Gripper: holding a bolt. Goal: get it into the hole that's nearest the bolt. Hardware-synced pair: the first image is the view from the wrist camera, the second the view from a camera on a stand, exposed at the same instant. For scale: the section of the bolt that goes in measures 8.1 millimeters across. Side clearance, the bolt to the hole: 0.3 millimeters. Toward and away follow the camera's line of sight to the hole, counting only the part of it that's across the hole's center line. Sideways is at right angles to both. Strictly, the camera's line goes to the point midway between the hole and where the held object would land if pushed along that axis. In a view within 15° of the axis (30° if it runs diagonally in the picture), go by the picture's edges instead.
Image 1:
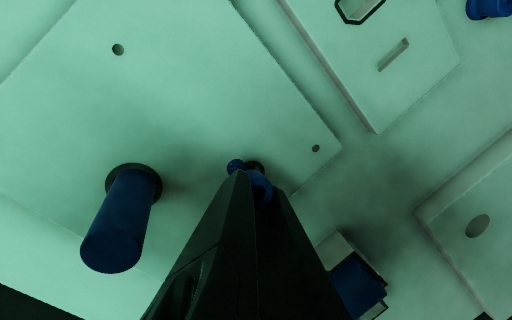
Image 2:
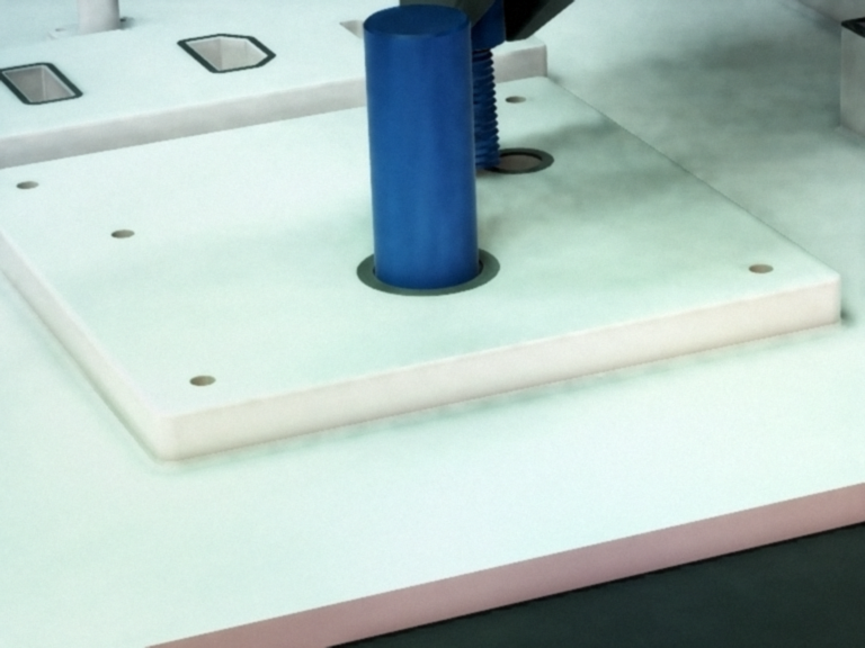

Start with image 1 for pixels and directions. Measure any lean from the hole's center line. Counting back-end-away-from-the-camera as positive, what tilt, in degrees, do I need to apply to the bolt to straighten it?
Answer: 2 degrees
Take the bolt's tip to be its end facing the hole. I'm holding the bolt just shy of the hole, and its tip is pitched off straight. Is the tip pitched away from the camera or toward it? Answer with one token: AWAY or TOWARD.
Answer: AWAY
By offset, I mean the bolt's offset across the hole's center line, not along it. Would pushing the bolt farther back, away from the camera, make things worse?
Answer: No
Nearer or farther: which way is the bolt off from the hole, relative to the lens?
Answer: Nearer
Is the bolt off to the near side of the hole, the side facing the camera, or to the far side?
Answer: near
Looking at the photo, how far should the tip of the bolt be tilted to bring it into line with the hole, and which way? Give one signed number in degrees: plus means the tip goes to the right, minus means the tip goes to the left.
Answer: 7°
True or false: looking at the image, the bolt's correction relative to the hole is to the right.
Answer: True
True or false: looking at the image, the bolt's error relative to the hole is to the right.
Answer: False
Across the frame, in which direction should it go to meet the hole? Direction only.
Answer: right
